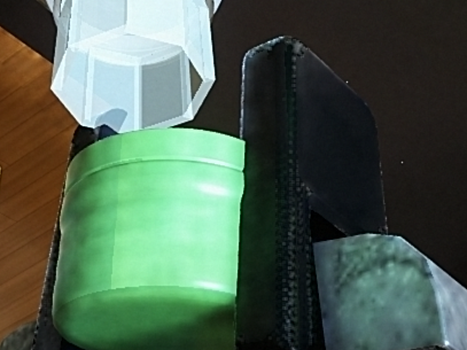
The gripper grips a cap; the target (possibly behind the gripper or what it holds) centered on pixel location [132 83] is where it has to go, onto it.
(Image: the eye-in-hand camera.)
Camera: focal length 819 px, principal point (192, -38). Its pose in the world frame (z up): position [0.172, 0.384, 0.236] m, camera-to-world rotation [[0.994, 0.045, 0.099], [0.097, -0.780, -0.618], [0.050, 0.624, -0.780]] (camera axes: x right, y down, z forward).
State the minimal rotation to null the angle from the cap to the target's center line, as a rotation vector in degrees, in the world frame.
[-11, 3, 0]
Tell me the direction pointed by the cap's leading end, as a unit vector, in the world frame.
[0.05, 0.18, -0.98]
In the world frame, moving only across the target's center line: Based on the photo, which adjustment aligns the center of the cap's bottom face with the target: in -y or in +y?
+y
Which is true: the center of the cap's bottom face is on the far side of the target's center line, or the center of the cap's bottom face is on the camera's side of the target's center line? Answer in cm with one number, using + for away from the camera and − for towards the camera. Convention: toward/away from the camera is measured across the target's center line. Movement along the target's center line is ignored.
0.4
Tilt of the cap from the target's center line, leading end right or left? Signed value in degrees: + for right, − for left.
4
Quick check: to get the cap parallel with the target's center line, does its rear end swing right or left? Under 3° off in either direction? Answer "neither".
Right
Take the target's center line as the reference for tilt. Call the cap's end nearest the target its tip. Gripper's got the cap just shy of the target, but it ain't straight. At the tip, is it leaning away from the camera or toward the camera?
Toward
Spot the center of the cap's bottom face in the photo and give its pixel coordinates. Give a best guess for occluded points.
(176, 181)
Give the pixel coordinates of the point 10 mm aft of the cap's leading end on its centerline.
(172, 265)
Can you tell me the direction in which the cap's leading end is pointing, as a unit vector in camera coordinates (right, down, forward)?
[0.02, -0.75, 0.66]
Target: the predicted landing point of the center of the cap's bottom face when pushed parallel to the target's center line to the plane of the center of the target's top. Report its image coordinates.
(172, 103)
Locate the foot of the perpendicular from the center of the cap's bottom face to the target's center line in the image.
(132, 162)
